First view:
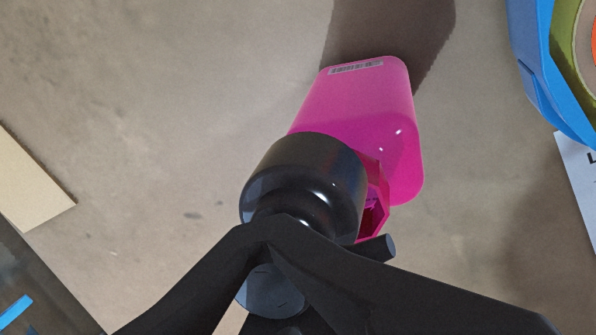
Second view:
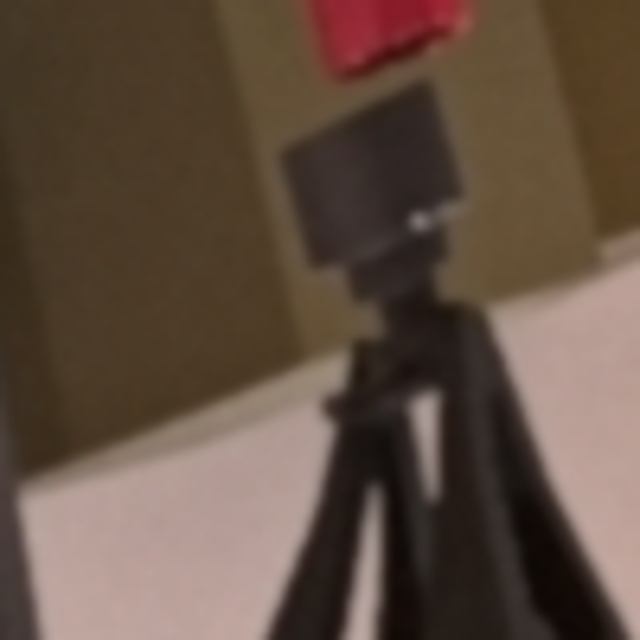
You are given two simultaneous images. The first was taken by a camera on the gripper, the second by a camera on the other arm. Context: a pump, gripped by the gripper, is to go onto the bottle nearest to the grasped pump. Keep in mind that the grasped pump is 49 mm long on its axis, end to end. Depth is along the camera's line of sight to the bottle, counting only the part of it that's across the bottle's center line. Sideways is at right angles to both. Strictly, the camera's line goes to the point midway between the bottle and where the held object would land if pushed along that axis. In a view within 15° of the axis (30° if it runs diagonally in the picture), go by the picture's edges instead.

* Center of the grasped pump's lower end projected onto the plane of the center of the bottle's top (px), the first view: [315, 172]
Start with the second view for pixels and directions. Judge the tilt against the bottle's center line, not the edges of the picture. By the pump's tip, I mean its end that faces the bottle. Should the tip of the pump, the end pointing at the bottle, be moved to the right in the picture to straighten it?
Yes
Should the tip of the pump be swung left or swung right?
It should be swung right.
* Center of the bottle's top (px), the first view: [345, 211]
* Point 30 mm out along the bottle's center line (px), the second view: [445, 224]
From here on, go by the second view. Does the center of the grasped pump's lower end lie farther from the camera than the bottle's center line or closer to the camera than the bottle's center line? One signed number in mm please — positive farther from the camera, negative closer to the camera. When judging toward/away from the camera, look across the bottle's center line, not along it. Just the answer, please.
13.1
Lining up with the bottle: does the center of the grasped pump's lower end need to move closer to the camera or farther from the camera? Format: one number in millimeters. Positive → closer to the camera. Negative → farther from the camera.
13.1
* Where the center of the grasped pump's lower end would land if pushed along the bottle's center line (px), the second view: [346, 85]
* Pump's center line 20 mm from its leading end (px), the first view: [297, 217]
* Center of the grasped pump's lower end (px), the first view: [313, 181]
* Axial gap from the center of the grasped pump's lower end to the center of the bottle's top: 5.6 mm
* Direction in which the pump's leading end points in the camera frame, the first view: [0.25, -0.49, 0.84]
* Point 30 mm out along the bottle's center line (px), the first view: [337, 269]
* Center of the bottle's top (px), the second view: [400, 51]
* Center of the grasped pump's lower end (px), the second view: [354, 117]
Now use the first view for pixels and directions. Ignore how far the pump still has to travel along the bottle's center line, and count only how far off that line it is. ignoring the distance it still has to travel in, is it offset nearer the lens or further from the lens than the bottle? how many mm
nearer the lens, 12.5 mm
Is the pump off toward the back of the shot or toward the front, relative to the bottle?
Toward the front
